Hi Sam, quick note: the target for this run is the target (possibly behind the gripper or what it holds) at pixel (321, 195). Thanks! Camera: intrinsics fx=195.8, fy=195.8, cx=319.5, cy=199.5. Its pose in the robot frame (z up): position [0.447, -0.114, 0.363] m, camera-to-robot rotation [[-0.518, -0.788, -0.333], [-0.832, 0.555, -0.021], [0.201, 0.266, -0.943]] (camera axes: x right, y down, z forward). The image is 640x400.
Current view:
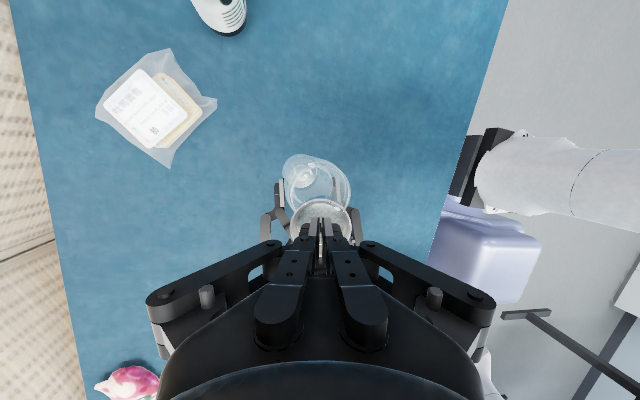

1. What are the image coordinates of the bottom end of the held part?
[320, 219]
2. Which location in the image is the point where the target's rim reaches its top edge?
[321, 167]
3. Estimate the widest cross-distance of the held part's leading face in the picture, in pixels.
51 px
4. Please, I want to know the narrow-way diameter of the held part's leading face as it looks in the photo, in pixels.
48 px
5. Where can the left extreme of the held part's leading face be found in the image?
[295, 219]
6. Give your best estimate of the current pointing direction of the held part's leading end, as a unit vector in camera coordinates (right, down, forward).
[0.01, -0.25, 0.97]
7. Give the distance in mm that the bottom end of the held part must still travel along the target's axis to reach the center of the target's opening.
Can't tell exactly at this size: about 11 to 31 mm. A closer look would settle it.
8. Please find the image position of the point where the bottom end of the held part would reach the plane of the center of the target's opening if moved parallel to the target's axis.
[317, 214]
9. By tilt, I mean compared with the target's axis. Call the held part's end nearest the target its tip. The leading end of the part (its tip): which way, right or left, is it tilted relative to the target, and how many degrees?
Right, 12°
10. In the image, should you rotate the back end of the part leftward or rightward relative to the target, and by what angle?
Rightward, 12°
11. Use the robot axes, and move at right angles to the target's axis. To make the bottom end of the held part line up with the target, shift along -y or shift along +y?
-y
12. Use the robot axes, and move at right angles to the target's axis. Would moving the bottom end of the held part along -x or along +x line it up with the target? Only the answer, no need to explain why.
+x
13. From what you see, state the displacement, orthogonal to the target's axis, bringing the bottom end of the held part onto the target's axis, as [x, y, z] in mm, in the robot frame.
[14.7, -13.2, 0.0]
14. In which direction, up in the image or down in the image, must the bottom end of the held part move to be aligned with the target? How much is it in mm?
up, 19.5 mm
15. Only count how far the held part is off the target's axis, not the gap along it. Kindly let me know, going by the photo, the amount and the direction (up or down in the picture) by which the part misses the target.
Down, 19.5 mm
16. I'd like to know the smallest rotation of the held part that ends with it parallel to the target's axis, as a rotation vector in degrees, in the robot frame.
[10, -8, 0]
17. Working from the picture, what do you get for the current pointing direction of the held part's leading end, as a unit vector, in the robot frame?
[-0.13, -0.16, -0.98]
